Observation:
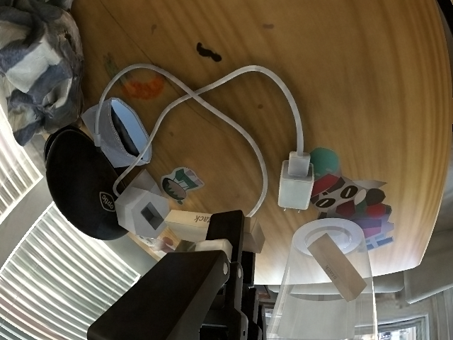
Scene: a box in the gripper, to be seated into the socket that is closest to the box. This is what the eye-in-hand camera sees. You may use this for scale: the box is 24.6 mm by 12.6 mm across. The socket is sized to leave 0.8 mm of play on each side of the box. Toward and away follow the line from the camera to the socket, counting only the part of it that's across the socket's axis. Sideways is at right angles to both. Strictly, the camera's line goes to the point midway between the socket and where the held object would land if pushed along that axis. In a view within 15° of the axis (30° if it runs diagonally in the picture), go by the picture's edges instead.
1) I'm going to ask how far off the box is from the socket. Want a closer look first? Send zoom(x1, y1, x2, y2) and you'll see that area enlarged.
zoom(110, 140, 280, 310)
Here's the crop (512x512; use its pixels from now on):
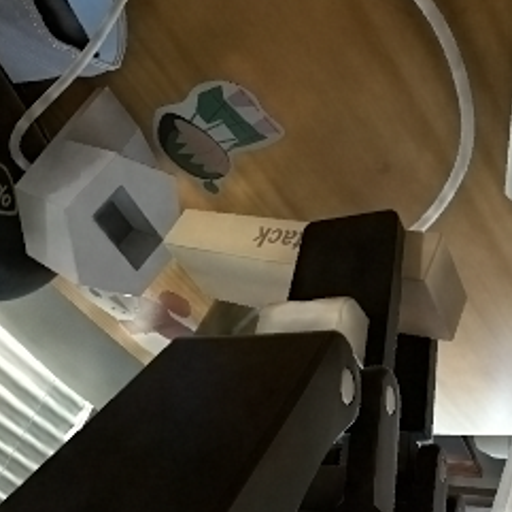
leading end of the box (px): (195, 253)
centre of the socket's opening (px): (128, 229)
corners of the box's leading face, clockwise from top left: (185, 207), (226, 264), (205, 297), (161, 241)
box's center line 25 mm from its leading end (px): (264, 265)
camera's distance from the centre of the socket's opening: 20.2 cm
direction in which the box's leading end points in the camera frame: [-0.86, 0.04, 0.52]
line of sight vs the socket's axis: 36°
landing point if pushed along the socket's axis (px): (134, 230)
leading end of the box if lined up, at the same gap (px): (190, 252)
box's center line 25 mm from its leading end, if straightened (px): (258, 276)
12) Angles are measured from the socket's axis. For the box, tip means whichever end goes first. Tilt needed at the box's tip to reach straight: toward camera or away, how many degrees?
Away, 2°
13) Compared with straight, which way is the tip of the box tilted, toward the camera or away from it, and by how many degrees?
Toward the camera, 2°
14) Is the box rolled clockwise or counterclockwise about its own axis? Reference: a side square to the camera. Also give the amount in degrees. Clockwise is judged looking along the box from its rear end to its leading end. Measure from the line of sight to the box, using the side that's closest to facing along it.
33° clockwise
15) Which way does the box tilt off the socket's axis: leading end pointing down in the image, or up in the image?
down
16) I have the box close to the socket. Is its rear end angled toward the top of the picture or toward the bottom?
Top
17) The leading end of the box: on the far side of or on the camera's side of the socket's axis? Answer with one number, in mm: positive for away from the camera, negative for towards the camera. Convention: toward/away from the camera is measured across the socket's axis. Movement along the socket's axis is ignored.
2.0
